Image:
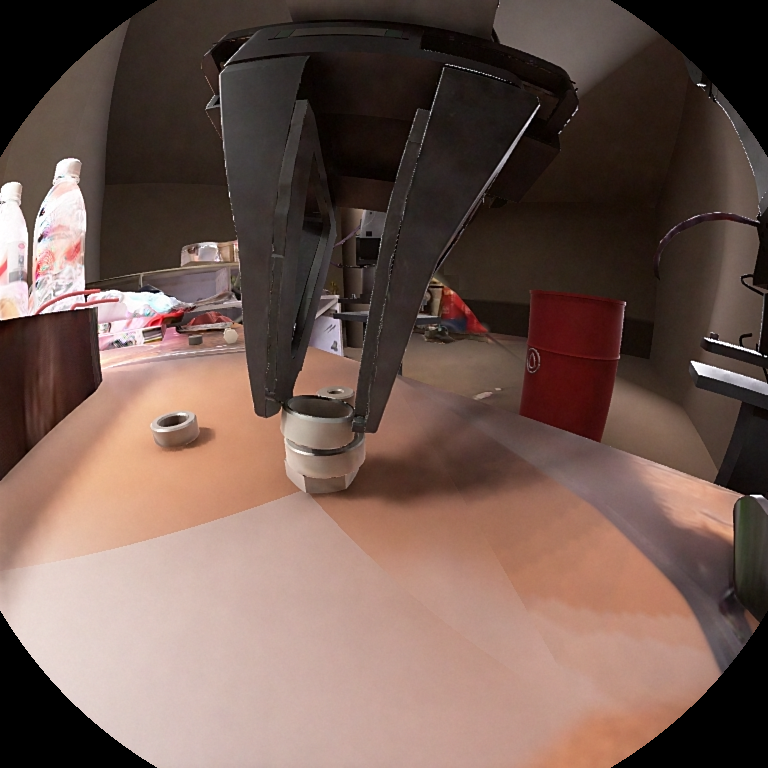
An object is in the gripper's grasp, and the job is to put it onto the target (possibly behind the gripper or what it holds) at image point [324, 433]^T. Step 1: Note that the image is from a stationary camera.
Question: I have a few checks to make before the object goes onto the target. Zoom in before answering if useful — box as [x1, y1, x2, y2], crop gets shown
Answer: [210, 350, 390, 530]
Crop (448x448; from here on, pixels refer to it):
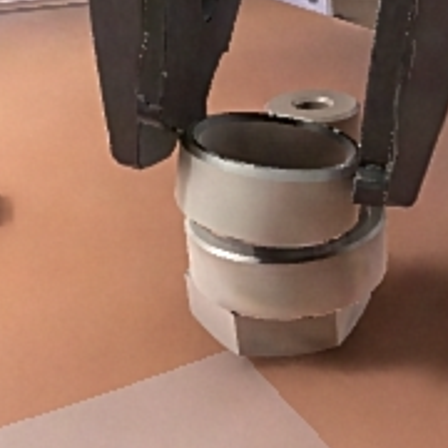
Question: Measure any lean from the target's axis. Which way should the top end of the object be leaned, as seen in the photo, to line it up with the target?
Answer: Left
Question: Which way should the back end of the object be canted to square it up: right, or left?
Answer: It should be canted left.
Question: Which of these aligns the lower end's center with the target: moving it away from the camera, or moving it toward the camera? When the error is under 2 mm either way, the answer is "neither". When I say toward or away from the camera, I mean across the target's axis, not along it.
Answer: away
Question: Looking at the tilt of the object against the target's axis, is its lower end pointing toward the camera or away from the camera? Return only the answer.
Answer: toward
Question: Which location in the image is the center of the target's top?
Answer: [284, 208]
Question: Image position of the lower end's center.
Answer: [266, 208]
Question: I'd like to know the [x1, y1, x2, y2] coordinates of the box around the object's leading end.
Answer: [175, 173, 356, 250]
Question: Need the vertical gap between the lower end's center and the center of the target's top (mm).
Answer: 3.8 mm
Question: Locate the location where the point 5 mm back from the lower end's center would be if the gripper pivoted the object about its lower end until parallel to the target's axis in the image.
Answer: [262, 159]
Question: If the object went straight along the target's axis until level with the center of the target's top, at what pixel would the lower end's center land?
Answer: [269, 242]
